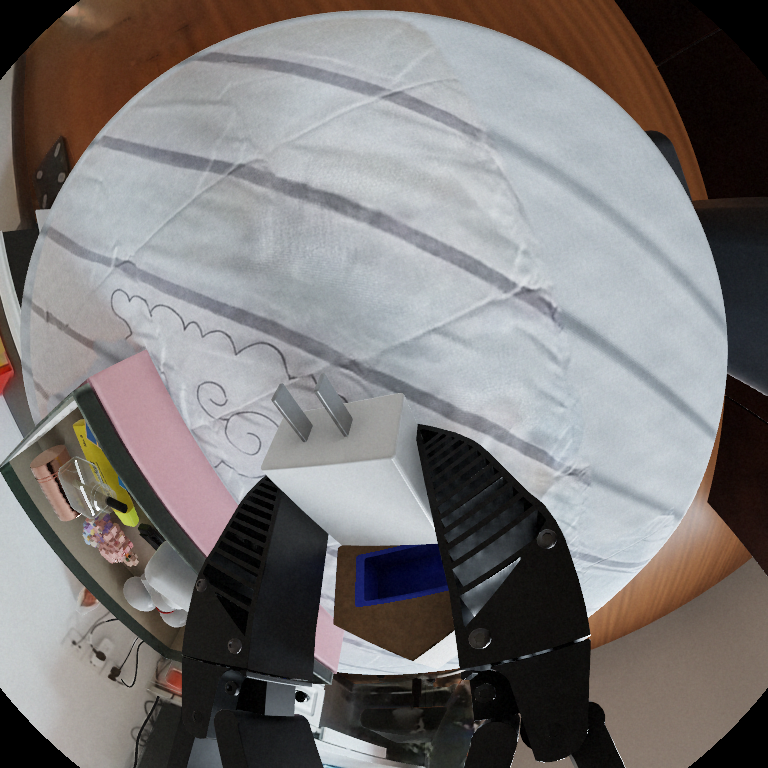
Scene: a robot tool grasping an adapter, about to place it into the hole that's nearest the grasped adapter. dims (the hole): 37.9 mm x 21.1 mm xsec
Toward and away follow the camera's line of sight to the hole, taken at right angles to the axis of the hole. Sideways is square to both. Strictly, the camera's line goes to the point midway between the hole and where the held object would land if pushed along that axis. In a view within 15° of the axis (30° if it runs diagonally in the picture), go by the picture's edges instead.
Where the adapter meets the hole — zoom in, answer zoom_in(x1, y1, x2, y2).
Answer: zoom_in(280, 330, 610, 660)
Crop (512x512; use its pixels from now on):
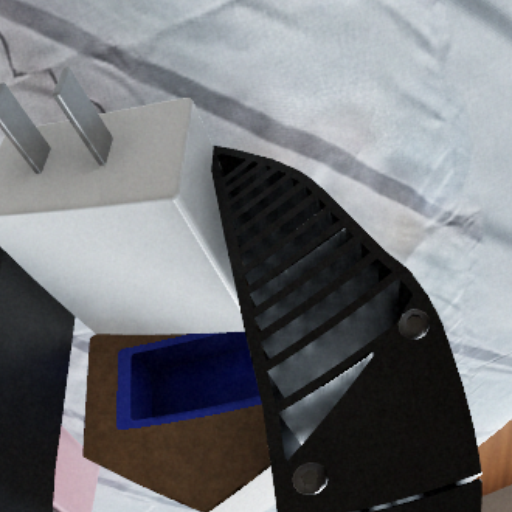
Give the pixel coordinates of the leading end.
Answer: [176, 294]
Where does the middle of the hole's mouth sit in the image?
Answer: [195, 373]
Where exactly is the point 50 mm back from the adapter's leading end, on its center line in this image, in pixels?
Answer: [65, 144]
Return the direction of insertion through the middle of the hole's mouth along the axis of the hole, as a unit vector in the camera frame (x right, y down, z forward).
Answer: [0.41, 0.76, 0.51]
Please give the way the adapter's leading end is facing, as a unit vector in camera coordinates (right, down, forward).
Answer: [0.36, 0.73, 0.58]
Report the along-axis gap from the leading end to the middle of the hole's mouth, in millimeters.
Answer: 32 mm
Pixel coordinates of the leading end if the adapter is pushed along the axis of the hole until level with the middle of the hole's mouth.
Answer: [224, 352]
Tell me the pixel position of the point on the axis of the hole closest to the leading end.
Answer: [142, 320]
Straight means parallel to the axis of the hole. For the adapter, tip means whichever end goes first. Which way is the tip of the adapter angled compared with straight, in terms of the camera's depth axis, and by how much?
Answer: Away from the camera, 5°
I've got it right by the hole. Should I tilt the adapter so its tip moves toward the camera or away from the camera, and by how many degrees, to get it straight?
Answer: Tip toward the camera, 5°
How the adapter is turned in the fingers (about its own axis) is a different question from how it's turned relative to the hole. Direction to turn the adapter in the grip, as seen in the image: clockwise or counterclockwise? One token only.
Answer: counterclockwise
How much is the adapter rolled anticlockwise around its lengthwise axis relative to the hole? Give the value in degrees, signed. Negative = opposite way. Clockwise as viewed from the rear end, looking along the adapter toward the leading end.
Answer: -12
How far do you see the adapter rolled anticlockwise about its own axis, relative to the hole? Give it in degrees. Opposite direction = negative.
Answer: -12
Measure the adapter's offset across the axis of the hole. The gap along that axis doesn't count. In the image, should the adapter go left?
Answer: Yes
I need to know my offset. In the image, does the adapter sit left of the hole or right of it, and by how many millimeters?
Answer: Right of it, 9 mm
